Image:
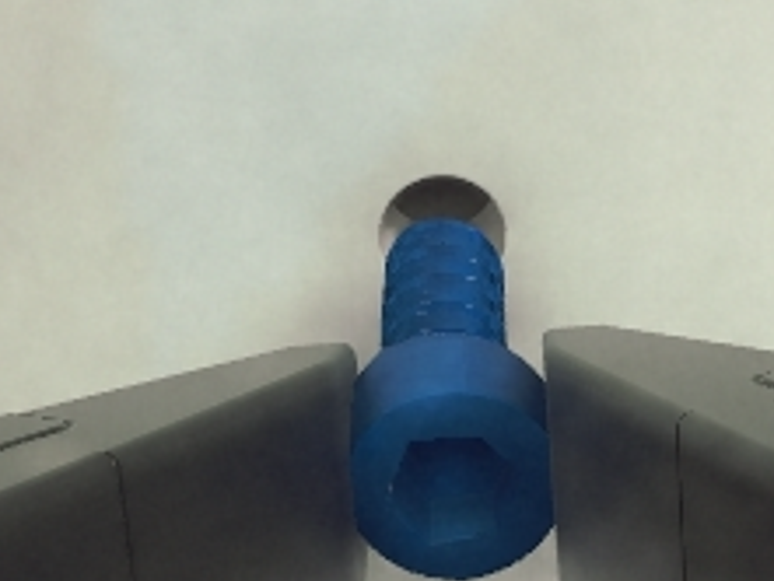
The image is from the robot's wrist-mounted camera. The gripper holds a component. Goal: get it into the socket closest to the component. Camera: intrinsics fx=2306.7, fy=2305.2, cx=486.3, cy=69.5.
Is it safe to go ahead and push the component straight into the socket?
No. Swing the component's back end 5.2 degrees closer to the camera, pivoting on its leading end. Shift the component 2 mm farther from the camera. Then push it straight in.
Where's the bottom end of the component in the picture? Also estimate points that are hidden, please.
x=444, y=269
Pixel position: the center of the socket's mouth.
x=441, y=236
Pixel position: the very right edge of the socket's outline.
x=504, y=235
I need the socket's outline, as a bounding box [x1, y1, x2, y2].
[379, 177, 504, 295]
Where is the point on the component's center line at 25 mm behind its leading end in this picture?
x=453, y=464
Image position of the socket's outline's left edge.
x=378, y=238
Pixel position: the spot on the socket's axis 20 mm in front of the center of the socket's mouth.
x=444, y=347
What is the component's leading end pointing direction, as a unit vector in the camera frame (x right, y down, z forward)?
[-0.04, -0.37, 0.93]
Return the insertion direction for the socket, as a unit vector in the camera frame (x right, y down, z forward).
[-0.03, -0.28, 0.96]
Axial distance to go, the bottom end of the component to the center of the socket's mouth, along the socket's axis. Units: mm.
10 mm
